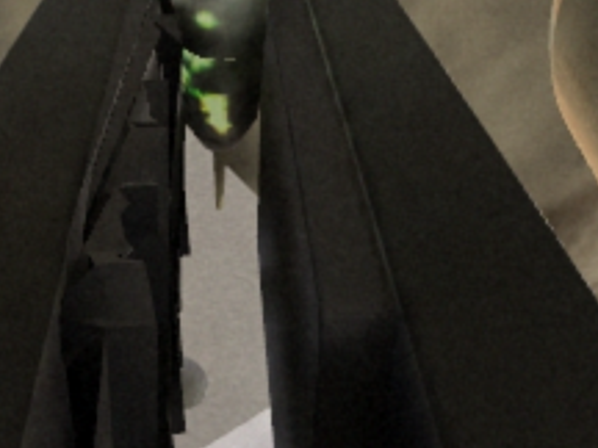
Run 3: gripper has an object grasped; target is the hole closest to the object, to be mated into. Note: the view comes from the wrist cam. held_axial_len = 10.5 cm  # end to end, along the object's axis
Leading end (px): (219, 211)
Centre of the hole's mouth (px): (177, 381)
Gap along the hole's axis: 32 mm
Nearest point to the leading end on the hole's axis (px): (240, 215)
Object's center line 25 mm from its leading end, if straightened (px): (289, 9)
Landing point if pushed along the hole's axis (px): (159, 378)
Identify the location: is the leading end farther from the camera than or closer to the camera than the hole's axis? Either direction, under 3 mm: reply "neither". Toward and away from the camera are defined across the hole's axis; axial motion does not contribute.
neither
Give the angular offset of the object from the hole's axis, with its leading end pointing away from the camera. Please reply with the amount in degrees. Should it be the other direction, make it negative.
12.1
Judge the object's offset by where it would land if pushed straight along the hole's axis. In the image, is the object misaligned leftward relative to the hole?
Yes
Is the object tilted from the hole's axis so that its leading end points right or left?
Right
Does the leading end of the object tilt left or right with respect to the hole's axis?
Right
